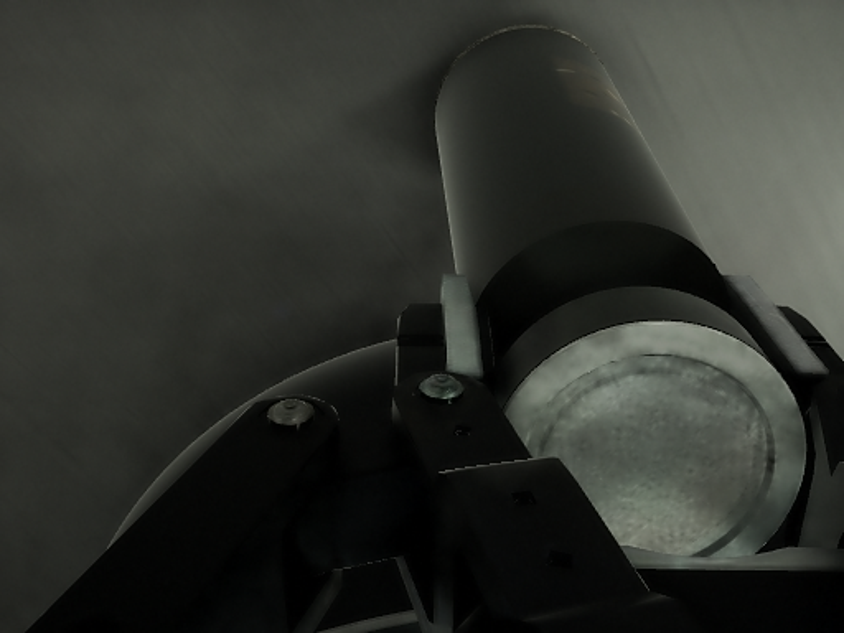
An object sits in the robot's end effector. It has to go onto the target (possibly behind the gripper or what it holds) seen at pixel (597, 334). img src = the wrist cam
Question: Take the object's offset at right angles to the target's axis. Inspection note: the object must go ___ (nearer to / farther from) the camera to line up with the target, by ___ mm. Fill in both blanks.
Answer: Nearer to, 2.1 mm

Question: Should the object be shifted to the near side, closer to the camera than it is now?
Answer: Yes

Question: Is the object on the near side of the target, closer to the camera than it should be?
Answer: No

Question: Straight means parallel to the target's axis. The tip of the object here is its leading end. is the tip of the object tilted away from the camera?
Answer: yes

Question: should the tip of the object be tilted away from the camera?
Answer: no

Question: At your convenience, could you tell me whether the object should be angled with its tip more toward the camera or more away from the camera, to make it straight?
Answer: Toward
